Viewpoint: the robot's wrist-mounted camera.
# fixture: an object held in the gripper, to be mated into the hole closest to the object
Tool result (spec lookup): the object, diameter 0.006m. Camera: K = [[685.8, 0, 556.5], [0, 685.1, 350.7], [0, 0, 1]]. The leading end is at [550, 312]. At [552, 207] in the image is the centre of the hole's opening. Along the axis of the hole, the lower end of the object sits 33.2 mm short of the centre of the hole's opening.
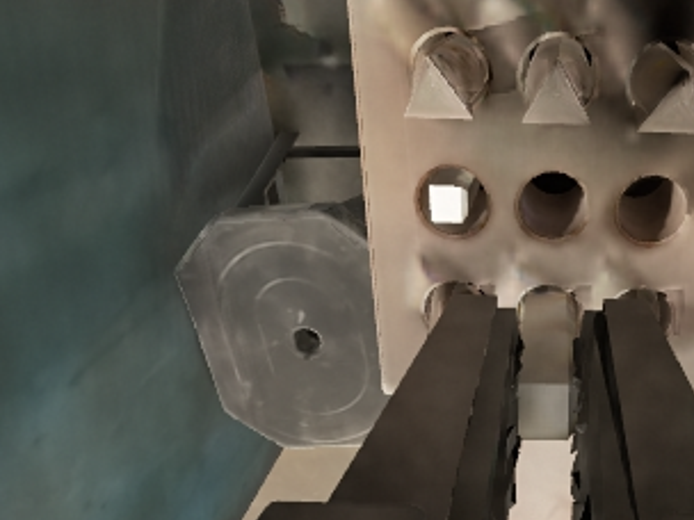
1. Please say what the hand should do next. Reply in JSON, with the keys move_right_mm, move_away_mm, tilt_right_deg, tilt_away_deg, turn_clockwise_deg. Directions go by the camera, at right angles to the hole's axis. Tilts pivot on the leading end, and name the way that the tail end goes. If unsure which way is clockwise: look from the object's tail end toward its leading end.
{"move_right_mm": -0.3, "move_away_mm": -3.9, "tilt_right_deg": 0, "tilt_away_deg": 5, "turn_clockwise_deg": 0}
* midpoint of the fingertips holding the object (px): [547, 371]
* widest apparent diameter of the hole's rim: 71 px
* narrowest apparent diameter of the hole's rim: 68 px
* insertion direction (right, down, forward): [0.01, -0.48, 0.88]
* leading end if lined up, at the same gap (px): [548, 284]
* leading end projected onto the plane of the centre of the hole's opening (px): [553, 229]
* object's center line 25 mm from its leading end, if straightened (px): [545, 423]
